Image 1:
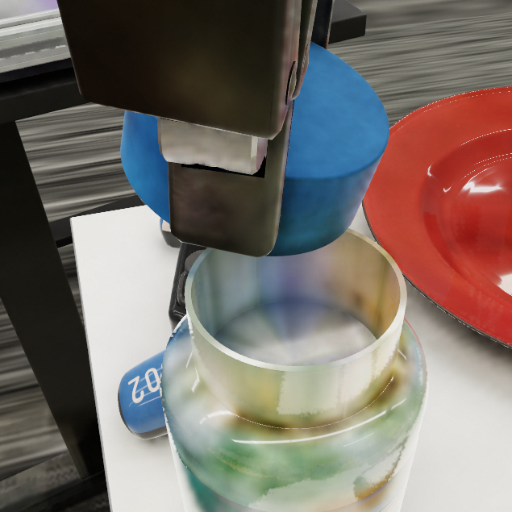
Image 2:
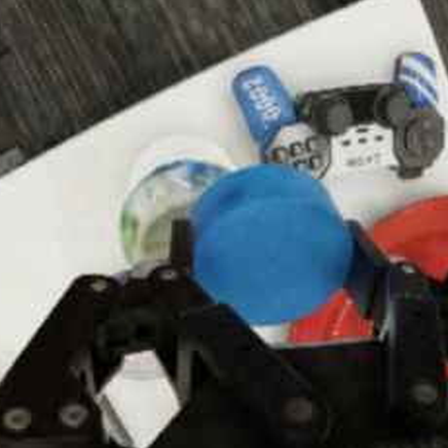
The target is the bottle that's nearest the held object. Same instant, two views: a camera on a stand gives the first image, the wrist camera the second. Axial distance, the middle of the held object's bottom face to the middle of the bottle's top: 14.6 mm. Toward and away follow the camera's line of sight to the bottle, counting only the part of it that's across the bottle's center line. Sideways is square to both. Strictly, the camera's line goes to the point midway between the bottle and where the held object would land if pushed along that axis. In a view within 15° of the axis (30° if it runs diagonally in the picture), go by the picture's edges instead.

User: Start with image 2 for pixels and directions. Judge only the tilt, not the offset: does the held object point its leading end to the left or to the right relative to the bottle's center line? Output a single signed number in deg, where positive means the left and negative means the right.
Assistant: -7.0
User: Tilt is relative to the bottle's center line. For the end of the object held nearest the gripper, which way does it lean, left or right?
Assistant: left
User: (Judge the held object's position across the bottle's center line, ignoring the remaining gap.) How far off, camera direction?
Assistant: 7 mm too close to the camera.
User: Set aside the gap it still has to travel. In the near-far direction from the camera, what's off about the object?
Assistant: It's too near the camera.
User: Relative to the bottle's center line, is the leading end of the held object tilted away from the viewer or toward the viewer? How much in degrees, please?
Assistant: Toward, 14.5°
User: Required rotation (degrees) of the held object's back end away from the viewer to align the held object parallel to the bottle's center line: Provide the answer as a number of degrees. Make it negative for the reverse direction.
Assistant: -14.5
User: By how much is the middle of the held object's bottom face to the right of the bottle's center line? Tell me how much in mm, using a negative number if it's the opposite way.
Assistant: 29
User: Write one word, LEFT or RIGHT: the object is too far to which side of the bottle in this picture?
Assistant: RIGHT
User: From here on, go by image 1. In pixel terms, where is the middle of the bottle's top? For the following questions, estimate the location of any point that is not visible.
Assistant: (295, 286)
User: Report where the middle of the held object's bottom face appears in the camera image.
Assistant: (244, 168)
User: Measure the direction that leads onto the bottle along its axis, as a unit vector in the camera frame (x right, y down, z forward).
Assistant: [-0.02, 0.68, 0.73]
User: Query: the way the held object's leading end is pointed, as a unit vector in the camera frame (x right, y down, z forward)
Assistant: [-0.29, 0.60, 0.75]
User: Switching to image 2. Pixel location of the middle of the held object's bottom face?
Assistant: (262, 232)
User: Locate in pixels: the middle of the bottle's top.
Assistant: (196, 259)
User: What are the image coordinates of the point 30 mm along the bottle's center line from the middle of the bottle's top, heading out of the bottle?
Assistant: (201, 292)
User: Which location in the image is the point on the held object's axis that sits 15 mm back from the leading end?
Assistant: (269, 257)
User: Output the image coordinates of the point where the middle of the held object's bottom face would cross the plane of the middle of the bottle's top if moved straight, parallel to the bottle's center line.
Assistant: (255, 220)
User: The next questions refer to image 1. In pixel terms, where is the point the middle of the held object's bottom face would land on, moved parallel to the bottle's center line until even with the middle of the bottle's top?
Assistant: (247, 215)
